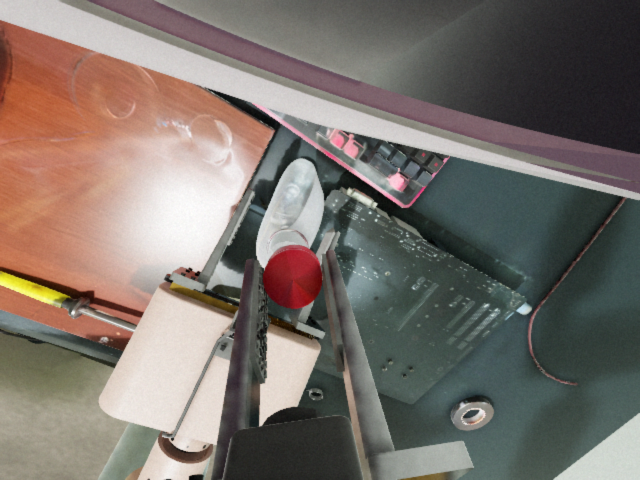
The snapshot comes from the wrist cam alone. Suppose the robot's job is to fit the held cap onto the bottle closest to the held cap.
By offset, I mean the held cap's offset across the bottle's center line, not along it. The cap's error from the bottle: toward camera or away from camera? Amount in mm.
Toward camera, 4.9 mm.
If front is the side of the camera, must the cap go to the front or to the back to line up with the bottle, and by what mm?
To the back, 4.9 mm.
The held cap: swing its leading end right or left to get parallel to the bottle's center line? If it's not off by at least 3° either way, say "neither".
neither
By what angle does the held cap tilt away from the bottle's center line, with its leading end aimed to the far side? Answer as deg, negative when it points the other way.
16
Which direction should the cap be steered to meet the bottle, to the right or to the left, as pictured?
It should be steered to the left.
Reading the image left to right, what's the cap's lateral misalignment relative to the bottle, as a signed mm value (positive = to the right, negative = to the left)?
+4.4 mm
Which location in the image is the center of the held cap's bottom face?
(294, 272)
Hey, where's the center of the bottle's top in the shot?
(287, 259)
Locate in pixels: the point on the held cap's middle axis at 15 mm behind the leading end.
(293, 278)
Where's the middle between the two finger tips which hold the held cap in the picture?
(293, 272)
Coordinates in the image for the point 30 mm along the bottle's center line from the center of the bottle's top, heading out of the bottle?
(285, 284)
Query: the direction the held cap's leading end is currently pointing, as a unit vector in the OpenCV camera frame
[-0.06, -0.11, 0.99]
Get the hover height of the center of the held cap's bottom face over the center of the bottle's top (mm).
24.9 mm
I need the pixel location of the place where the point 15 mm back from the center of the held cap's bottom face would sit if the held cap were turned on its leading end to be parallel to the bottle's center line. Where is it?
(293, 286)
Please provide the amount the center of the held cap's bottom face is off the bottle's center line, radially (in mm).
6.6 mm
